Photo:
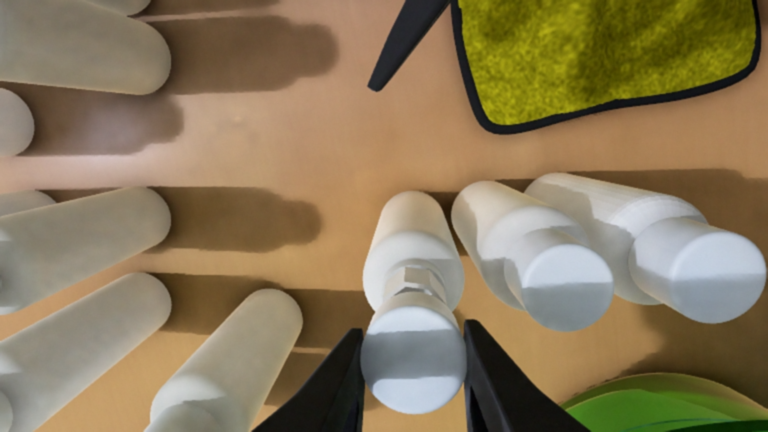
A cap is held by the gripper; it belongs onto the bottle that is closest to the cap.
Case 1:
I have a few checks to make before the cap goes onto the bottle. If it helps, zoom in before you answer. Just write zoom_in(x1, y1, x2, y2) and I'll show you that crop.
zoom_in(310, 220, 490, 400)
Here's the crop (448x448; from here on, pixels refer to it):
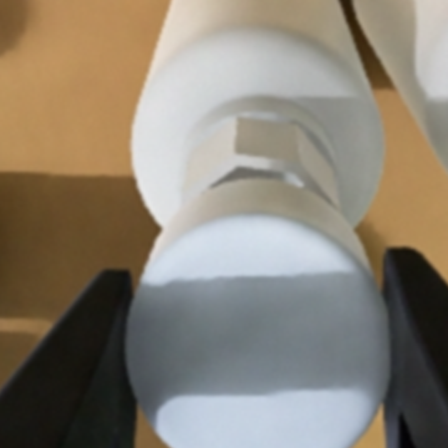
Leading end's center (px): (258, 291)
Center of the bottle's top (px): (258, 233)
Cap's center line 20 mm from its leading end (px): (258, 342)
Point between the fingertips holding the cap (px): (257, 306)
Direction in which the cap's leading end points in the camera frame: [0.07, 0.03, 1.00]
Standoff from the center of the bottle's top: 9 mm
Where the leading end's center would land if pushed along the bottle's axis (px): (257, 257)
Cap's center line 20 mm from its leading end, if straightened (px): (259, 389)
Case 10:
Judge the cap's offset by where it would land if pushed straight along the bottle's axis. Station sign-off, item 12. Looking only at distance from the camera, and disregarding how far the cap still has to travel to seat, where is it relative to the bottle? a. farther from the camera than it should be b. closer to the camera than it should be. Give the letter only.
a
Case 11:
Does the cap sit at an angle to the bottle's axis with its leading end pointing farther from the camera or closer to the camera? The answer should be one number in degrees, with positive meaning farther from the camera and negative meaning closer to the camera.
13.1
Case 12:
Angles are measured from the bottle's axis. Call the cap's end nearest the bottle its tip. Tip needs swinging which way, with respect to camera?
Toward the camera.
